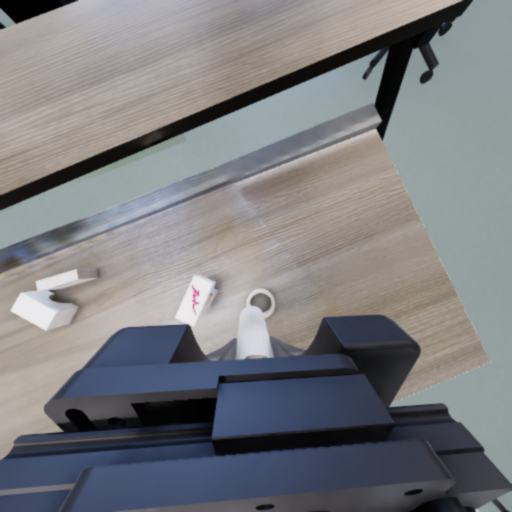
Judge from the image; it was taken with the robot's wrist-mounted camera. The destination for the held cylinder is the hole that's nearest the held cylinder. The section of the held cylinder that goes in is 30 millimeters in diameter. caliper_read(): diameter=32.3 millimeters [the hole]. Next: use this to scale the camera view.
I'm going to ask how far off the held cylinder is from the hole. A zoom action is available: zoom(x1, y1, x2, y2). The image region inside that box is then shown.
zoom(190, 270, 300, 380)
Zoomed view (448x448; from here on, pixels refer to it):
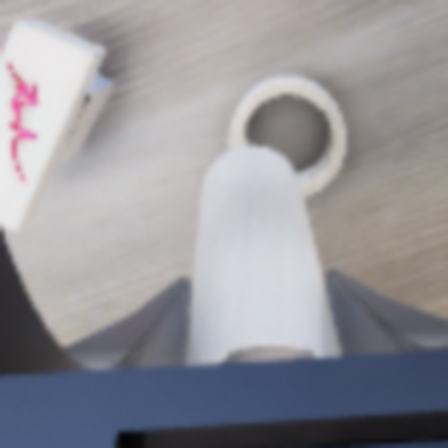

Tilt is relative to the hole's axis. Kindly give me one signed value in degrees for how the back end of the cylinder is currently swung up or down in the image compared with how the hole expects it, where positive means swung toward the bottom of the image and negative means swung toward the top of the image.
+7°

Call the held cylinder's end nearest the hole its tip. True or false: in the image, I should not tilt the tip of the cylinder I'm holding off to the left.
True

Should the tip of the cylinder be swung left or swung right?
It should be swung right.

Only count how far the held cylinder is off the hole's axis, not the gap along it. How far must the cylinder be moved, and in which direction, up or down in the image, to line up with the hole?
8 mm up

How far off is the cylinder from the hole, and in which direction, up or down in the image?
8 mm down
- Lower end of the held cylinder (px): (251, 193)
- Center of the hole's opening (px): (287, 139)
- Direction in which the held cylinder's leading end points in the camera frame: [-0.05, -0.05, 1.00]

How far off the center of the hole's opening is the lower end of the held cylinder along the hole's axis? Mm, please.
Can't tell exactly when looking along the axis: probably 29 to 55 mm. A look from the side would settle it.
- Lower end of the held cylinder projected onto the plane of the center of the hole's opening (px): (255, 162)
